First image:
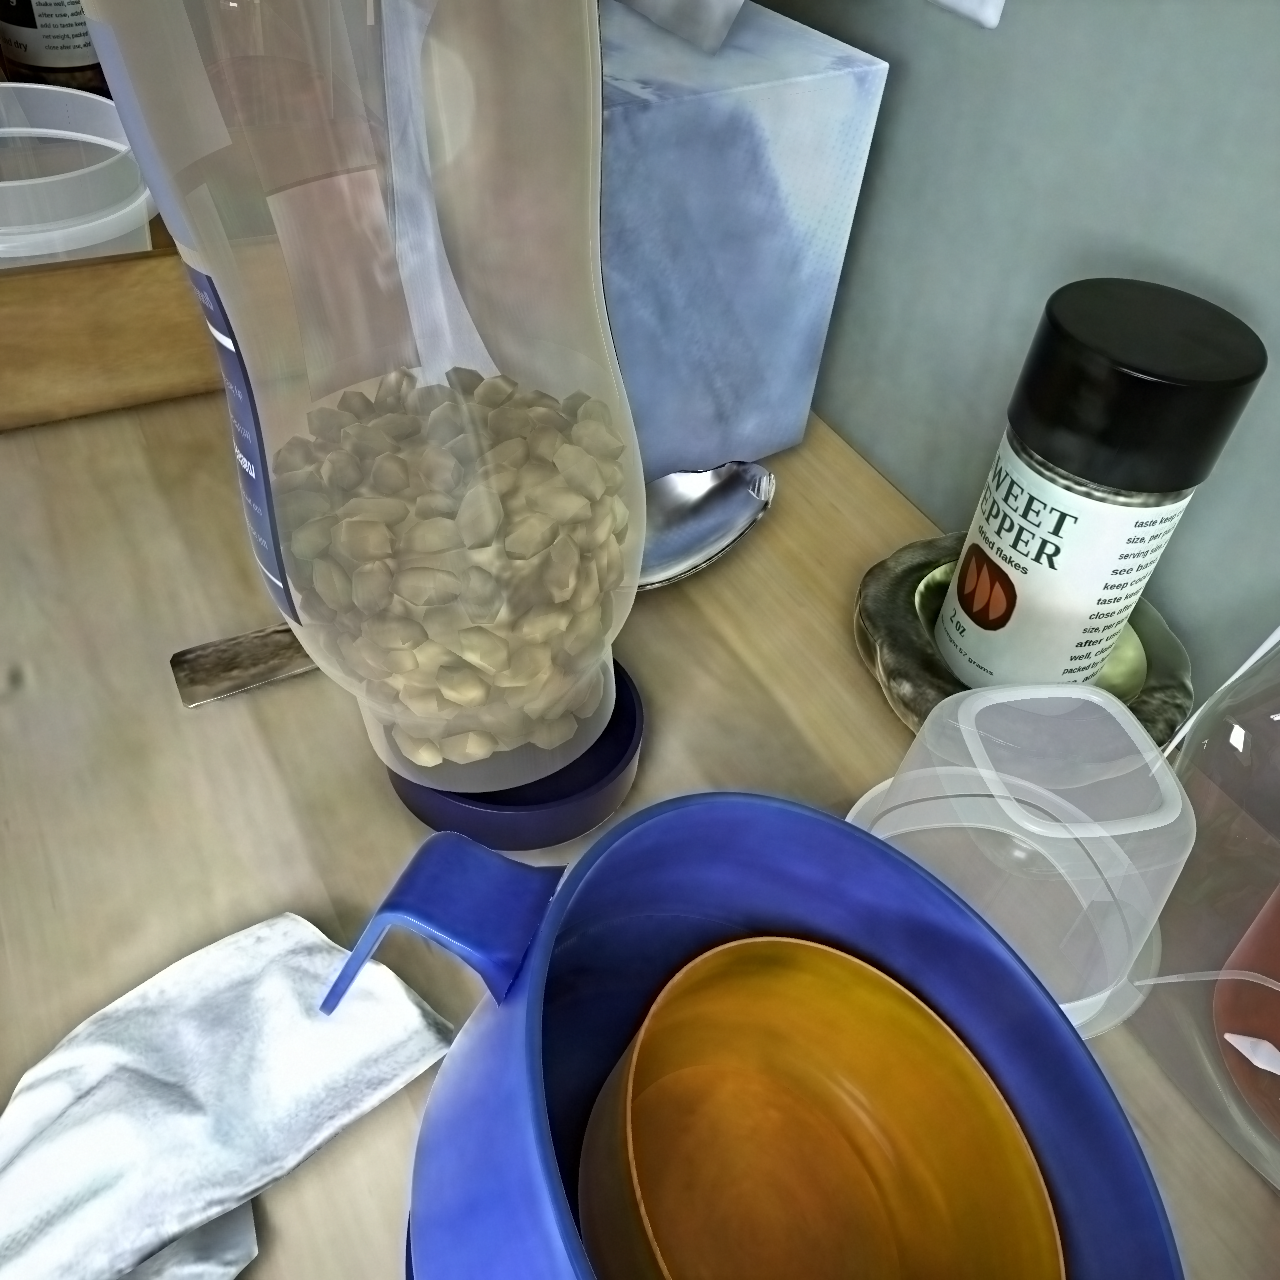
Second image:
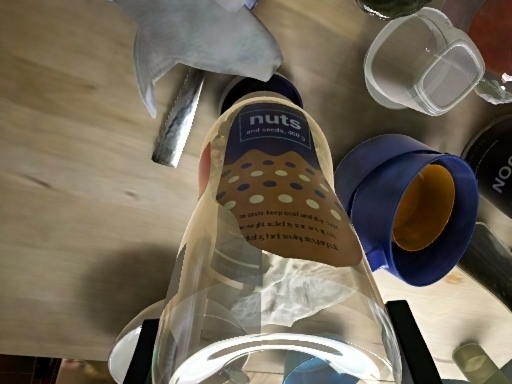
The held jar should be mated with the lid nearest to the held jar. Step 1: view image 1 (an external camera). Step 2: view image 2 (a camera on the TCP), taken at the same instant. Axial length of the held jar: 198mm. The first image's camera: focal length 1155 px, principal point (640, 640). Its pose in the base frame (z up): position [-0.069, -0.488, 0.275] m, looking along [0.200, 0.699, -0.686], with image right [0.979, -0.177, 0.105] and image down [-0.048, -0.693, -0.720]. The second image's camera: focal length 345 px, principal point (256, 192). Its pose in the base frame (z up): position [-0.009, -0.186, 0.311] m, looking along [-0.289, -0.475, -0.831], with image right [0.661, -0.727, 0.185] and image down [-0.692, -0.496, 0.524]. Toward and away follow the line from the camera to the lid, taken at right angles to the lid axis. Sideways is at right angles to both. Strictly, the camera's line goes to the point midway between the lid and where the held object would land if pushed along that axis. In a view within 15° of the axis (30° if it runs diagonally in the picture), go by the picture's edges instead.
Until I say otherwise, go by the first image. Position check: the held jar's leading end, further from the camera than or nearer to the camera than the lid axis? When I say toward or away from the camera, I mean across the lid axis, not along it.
Nearer
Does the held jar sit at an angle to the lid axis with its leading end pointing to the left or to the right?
Right
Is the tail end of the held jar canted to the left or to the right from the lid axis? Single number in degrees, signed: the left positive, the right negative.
9
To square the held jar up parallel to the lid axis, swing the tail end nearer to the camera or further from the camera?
Nearer
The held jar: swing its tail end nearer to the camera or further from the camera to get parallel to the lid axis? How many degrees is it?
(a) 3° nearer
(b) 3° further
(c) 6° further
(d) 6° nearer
d
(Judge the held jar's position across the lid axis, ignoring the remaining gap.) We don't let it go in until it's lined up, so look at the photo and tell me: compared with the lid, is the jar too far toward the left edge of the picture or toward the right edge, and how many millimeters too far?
Toward the left edge, 5.9 mm
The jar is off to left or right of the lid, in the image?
Left
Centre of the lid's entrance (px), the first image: (515, 709)
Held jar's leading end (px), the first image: (492, 702)
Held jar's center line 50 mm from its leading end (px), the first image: (460, 531)
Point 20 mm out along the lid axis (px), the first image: (518, 653)
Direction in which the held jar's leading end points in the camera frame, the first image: [0.06, 0.78, 0.62]
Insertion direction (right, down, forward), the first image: [-0.10, 0.72, 0.69]
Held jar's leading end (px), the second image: (263, 129)
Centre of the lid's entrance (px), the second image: (262, 116)
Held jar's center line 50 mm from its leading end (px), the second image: (264, 160)
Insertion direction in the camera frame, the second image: [-0.19, -0.52, 0.83]
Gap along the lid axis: 7.6 mm
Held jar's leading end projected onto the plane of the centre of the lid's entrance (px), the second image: (261, 125)
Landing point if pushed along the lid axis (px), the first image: (491, 723)
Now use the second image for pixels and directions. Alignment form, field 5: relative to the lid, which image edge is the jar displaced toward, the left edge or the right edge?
Left edge
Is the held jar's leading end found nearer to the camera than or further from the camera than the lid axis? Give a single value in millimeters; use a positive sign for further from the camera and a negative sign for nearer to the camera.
6.3
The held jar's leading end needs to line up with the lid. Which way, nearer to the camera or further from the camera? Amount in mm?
Nearer, 6.3 mm
